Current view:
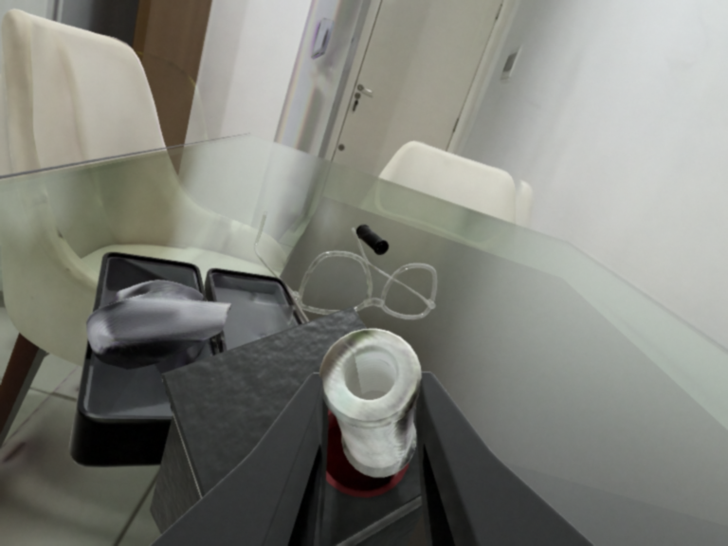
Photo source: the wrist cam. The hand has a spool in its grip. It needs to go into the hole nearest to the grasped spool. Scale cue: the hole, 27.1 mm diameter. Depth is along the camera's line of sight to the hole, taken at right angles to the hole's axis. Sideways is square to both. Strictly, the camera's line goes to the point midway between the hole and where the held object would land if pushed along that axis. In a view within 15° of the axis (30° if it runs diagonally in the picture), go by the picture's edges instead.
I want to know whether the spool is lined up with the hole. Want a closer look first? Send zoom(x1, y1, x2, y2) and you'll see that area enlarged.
zoom(340, 286, 600, 546)
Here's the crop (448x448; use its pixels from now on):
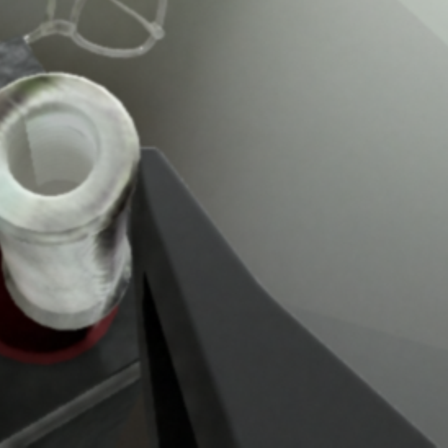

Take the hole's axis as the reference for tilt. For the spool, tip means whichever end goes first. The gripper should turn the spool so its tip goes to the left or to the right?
So the tip goes to the left.

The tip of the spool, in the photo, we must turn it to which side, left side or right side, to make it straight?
left

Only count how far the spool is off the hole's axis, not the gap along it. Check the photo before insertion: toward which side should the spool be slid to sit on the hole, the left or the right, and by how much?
The left, 4 mm

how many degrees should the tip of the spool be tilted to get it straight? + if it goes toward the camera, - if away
+12°

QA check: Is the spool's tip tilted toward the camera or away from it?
The tip is tilted 12° away from the camera.
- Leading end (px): (67, 263)
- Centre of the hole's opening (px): (37, 272)
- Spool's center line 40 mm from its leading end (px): (51, 179)
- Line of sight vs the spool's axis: 15°
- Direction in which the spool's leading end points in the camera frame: [0.08, 0.55, 0.83]
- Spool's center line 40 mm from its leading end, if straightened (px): (128, 154)
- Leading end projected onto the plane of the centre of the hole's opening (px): (56, 281)
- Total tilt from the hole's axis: 16°
